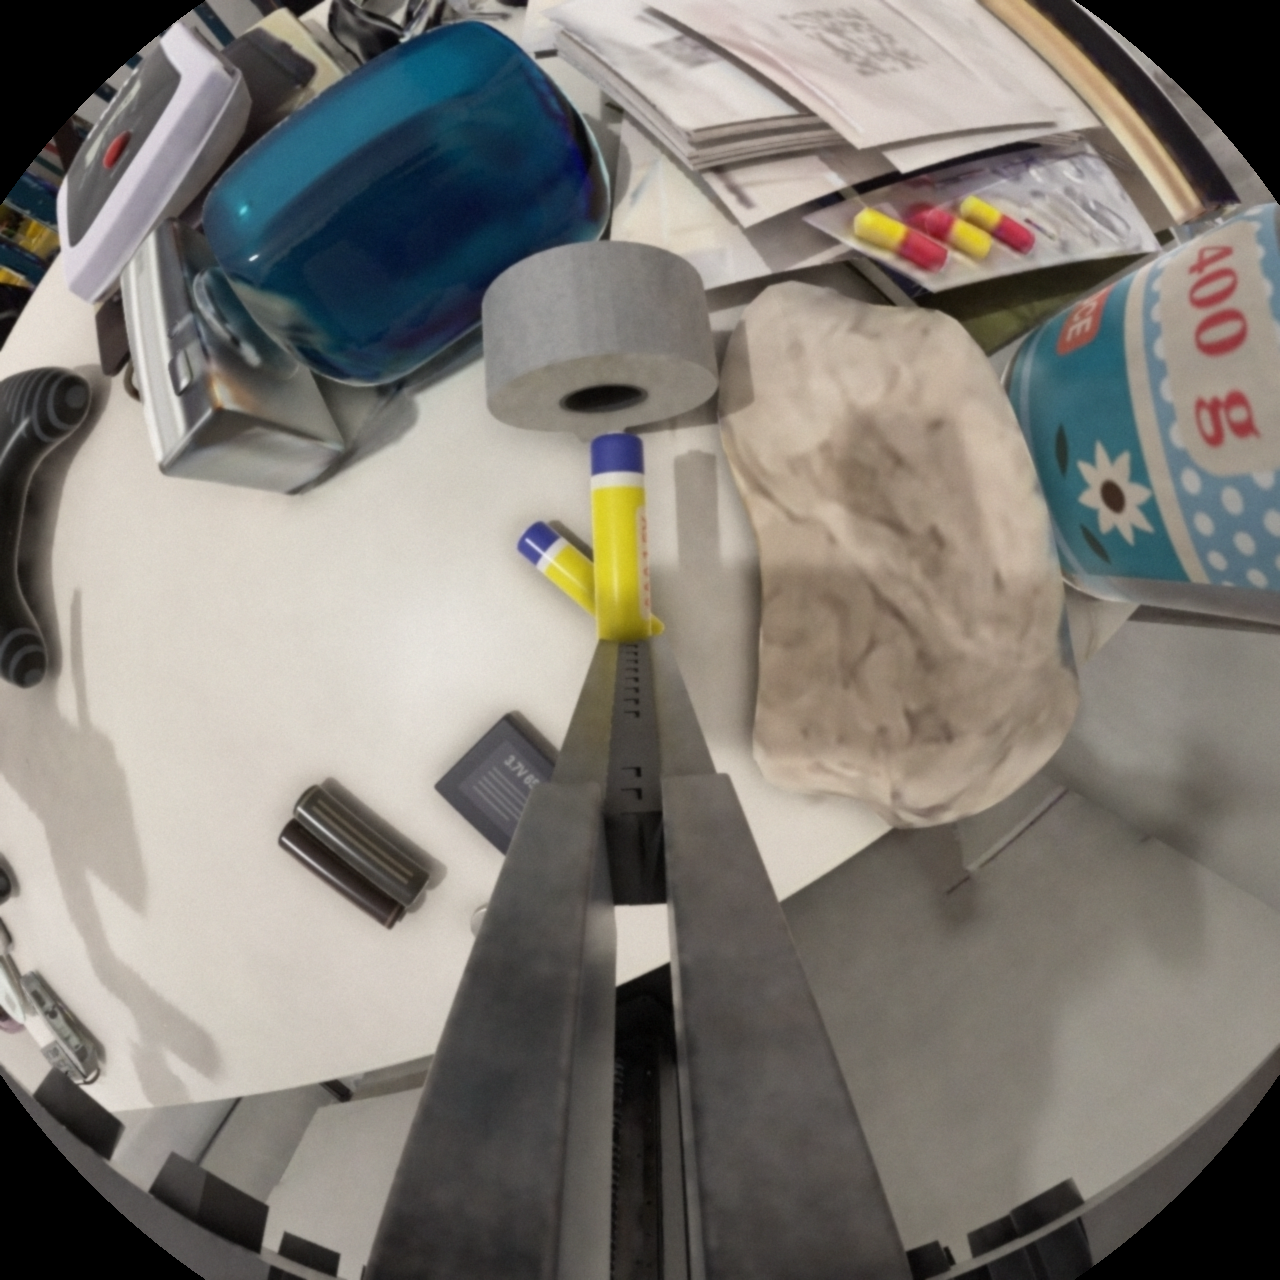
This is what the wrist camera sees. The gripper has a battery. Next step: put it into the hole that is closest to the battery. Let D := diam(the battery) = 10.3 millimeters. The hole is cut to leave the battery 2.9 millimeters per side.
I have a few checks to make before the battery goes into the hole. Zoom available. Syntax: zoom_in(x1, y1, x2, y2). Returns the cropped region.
zoom_in(410, 290, 800, 680)
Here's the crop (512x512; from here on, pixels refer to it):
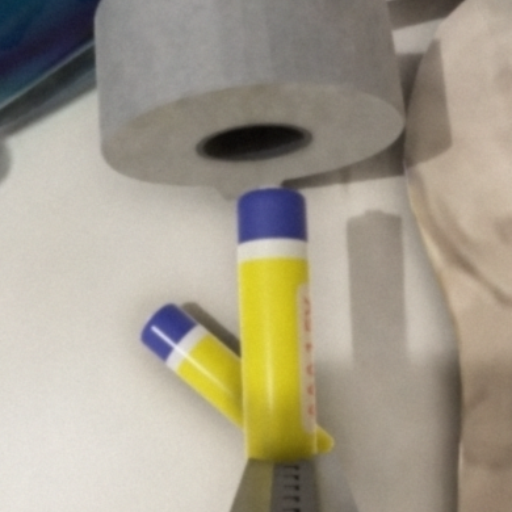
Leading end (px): [271, 187]
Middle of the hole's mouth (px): [254, 143]
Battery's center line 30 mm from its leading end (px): [278, 390]
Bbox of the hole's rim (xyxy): [202, 125, 305, 160]
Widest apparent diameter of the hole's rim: 103 px
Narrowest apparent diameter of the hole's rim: 33 px
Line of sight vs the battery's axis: 74 deg
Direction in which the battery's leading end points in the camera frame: [-0.04, -0.99, -0.11]
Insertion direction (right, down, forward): [-0.11, -0.99, -0.12]
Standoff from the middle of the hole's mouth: 9 mm
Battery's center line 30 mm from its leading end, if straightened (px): [293, 389]
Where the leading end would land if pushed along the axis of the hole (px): [264, 131]

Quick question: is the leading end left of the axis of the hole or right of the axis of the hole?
Right

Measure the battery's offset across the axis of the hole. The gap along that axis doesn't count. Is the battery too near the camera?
Yes

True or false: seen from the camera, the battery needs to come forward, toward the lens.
False

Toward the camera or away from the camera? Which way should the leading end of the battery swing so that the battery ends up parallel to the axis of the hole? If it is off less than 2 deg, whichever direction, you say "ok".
ok

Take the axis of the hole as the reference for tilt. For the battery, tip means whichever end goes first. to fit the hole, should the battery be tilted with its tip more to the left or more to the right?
left

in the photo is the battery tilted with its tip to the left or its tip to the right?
right
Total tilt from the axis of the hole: 4 deg
